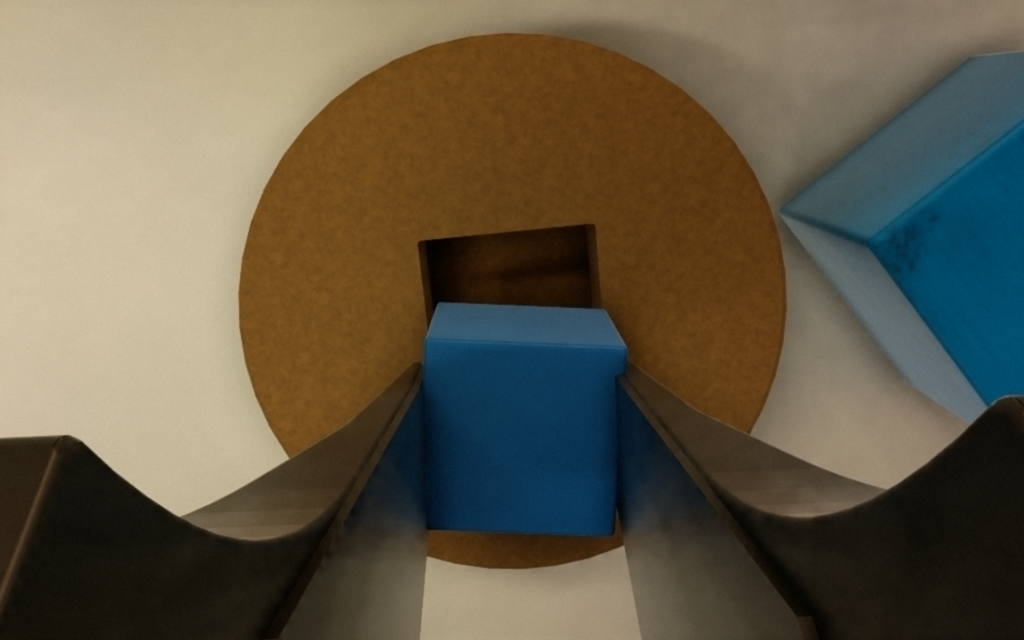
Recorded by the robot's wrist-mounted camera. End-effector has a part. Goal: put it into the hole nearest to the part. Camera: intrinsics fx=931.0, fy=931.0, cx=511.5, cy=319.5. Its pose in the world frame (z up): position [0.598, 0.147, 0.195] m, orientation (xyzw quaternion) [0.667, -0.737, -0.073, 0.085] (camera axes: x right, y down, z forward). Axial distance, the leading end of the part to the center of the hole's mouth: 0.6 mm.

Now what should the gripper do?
Turn the part 8 degrees counterclockwise, as seen from its tail end. Shift the part 0.6 mm left and 12.1 mm up in the image. Then push it straight in.
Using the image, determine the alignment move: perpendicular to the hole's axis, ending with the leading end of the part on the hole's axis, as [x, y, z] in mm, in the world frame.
[12.1, -0.6, 0.0]
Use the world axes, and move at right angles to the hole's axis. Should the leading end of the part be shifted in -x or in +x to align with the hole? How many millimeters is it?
12.1 mm +x
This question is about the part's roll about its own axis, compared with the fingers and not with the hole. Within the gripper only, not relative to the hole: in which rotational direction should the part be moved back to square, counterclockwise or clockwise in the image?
Counterclockwise
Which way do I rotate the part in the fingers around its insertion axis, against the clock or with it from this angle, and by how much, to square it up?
Against the clock, 5°
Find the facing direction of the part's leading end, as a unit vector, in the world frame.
[-0.02, -0.01, -1.00]
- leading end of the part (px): (517, 387)
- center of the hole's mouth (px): (514, 319)
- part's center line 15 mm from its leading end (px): (519, 412)
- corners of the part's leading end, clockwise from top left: (437, 301), (606, 308), (595, 469), (432, 462)
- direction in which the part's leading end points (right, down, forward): [-0.01, -0.21, 0.98]
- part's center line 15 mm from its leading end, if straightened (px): (521, 414)
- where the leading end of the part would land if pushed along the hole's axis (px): (517, 386)
